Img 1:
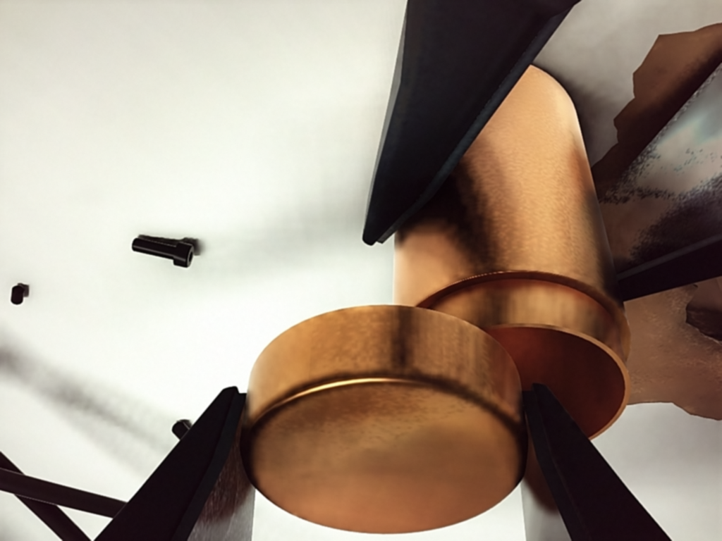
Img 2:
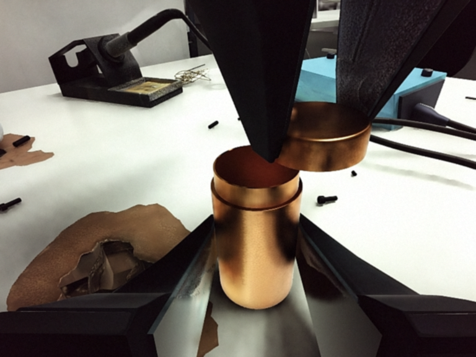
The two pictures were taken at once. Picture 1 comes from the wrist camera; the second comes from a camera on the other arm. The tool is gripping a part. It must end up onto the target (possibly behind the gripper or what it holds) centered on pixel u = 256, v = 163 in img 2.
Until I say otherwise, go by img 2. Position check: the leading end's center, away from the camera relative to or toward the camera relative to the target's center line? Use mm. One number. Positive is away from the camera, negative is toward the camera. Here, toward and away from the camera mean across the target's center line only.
3.3
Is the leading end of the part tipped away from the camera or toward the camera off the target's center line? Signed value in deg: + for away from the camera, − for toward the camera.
0.7
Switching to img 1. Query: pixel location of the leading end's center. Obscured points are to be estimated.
[383, 395]
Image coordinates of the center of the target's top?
[513, 398]
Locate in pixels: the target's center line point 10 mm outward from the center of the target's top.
[520, 462]
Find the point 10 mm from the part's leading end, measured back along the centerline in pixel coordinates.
[383, 465]
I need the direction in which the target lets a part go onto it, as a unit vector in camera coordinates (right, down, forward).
[0.05, -0.70, 0.71]
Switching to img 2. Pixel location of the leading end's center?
[312, 146]
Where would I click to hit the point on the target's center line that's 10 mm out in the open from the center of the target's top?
[256, 137]
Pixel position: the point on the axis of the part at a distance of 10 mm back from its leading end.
[315, 118]
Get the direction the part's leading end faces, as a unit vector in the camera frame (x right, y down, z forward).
[0.06, 0.83, 0.55]
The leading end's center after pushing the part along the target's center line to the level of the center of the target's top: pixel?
[311, 162]
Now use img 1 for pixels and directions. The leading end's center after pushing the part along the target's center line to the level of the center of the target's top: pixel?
[385, 356]
